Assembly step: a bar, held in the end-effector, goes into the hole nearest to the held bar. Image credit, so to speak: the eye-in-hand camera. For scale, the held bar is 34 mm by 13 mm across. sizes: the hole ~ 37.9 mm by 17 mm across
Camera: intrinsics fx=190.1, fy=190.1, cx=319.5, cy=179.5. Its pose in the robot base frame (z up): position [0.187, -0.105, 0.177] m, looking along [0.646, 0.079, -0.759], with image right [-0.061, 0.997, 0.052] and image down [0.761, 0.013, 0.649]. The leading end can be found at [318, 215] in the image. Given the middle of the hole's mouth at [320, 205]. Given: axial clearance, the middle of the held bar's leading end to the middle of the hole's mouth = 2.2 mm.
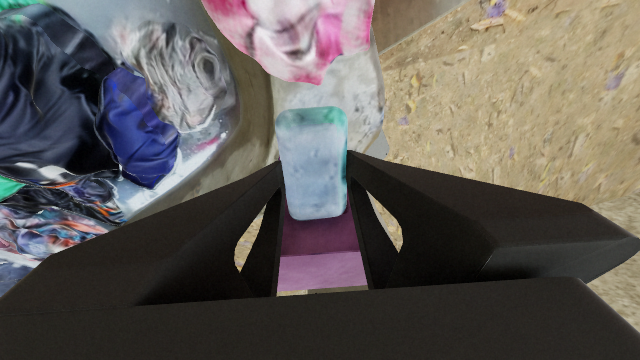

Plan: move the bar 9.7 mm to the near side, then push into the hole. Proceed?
No. That move goes the wrong way. Swing the bar's tail end 12° to the near side, pivoting on its leading end. Twist it 5° clockwise, as seen from its tail end. Move the bar 9.7 mm to the far side. Then slide it straight in.
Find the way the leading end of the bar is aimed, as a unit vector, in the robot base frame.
[0.97, 0.10, 0.21]
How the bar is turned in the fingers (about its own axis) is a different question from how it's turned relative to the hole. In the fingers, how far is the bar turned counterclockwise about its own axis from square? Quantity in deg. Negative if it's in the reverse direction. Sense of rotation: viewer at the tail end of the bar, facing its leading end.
5
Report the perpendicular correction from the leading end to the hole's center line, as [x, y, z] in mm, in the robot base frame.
[-0.1, 1.6, -9.6]
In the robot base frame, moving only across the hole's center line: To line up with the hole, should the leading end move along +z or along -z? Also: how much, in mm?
-z, 9.6 mm
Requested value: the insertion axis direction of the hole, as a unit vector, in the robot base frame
[1.00, 0.08, 0.00]
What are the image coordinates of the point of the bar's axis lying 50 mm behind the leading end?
[312, 133]
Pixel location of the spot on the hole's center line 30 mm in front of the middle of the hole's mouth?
[318, 169]
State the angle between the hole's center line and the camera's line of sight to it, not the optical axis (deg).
42°
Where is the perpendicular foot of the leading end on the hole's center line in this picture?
[320, 203]
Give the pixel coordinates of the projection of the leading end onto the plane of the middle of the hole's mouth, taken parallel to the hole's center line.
[318, 217]
